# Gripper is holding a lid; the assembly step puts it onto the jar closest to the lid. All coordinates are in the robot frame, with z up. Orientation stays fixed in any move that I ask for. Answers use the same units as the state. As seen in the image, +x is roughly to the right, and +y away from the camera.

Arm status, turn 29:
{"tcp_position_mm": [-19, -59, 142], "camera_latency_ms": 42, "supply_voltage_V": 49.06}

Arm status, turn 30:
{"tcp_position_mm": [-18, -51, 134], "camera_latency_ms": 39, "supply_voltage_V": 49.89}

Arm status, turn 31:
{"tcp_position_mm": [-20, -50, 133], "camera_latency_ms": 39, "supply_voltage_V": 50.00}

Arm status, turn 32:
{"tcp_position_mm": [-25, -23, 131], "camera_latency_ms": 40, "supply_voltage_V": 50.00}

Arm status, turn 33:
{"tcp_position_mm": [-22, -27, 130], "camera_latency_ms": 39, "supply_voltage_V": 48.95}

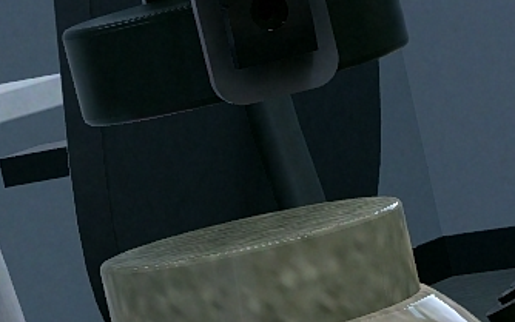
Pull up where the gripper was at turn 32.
[-25, -23, 131]
